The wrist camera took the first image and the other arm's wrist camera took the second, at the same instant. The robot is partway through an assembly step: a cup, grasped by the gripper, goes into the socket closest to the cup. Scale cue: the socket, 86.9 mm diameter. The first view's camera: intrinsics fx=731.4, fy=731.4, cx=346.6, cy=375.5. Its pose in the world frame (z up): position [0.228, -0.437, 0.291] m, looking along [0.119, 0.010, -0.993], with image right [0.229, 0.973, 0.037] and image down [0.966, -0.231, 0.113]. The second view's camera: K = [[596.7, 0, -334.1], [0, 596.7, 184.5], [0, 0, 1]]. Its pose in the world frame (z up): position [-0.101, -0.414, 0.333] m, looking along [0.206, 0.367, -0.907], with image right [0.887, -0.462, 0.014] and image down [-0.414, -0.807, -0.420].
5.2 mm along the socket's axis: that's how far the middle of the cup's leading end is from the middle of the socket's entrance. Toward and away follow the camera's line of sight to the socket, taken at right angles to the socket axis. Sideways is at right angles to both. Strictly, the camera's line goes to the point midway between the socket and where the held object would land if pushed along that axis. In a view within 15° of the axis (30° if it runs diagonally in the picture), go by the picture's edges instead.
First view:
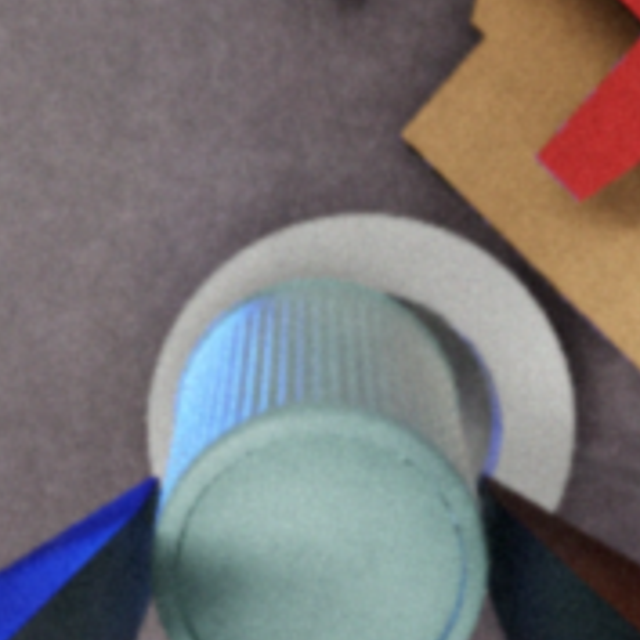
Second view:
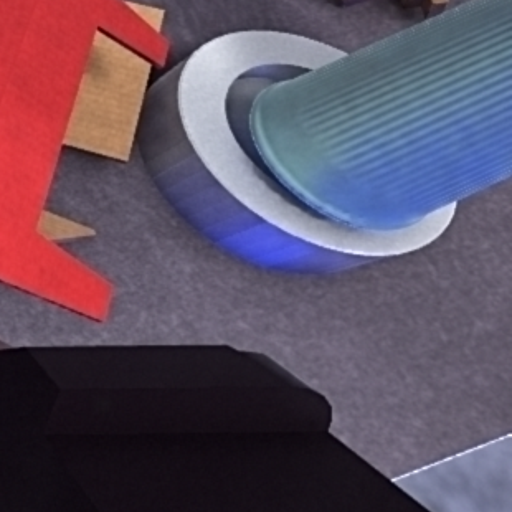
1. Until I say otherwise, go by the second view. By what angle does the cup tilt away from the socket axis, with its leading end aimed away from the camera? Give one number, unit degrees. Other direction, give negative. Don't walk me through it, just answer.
-3.7

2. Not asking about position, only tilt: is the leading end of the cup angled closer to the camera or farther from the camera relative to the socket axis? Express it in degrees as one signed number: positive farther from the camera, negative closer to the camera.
-3.7

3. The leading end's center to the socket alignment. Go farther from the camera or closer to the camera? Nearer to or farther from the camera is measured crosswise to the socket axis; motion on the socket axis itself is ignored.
Farther

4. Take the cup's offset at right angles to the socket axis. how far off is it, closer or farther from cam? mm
closer, 7 mm
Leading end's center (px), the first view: (318, 419)
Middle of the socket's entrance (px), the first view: (363, 432)
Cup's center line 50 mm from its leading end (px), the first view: (319, 469)
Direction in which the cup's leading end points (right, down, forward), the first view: [-0.04, -0.18, 0.98]
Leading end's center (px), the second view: (335, 152)
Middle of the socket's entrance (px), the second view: (313, 132)
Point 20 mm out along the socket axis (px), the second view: (354, 111)
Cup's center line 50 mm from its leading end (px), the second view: (461, 95)
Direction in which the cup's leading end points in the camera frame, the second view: [-0.07, 0.44, 0.90]
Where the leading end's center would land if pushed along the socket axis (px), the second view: (324, 157)
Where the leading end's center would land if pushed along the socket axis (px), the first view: (318, 416)

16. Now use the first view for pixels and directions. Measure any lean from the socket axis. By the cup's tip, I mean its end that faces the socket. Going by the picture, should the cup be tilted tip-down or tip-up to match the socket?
tip-down

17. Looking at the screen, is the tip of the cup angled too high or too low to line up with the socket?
Too high

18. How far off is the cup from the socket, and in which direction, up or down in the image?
5 mm up

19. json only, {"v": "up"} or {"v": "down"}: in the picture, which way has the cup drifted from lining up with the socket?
{"v": "up"}
